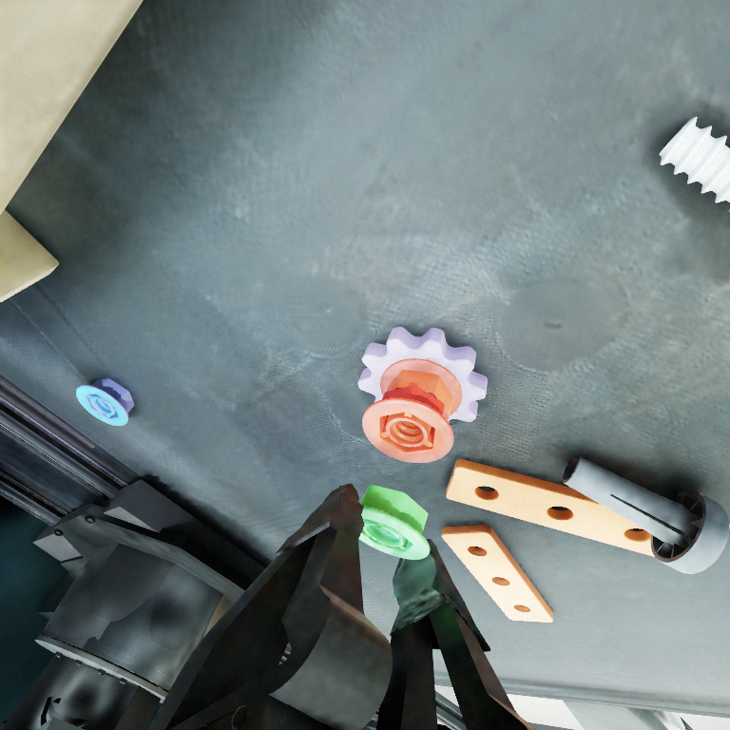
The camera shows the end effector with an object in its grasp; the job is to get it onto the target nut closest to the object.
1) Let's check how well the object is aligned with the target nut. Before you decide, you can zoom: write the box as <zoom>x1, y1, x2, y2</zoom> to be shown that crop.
<zoom>280, 380, 490, 590</zoom>
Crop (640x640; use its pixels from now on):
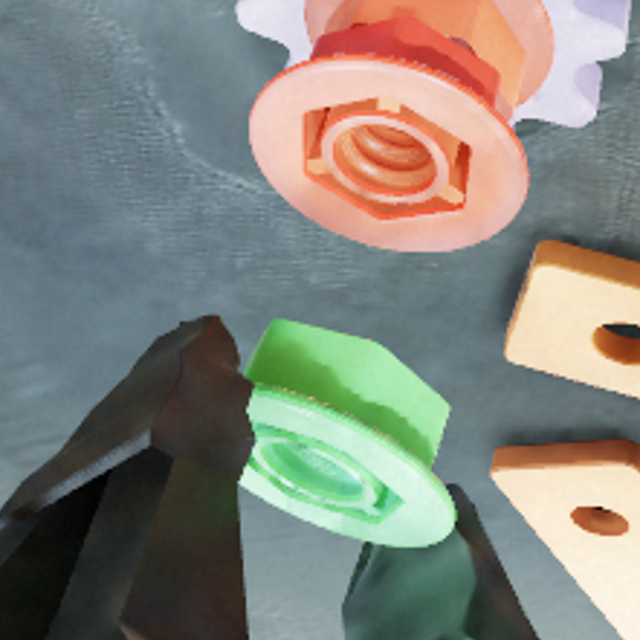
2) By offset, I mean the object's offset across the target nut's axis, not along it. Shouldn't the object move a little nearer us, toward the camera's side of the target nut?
Yes
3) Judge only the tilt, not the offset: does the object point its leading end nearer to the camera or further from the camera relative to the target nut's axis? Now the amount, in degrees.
nearer, 7°
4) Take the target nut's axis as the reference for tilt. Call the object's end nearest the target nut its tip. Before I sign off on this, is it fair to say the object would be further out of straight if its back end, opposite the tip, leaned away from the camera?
Yes
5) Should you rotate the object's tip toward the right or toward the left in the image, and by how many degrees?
Toward the left, 6°
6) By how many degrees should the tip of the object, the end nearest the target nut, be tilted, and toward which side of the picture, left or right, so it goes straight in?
6° to the left
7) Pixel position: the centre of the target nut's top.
(382,165)
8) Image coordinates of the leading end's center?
(347,379)
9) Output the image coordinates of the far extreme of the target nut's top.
(361,246)
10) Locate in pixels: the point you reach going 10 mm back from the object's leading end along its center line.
(318,453)
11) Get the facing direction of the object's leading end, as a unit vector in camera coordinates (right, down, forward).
[0.39, -0.69, 0.61]
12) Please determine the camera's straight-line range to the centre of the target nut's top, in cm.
16.0 cm
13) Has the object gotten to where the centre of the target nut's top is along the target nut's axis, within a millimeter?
no
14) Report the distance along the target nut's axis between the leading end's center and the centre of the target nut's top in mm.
16.8 mm
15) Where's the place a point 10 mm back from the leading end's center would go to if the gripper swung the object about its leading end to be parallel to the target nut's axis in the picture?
(327,452)
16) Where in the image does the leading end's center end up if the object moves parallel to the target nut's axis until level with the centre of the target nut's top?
(377,269)
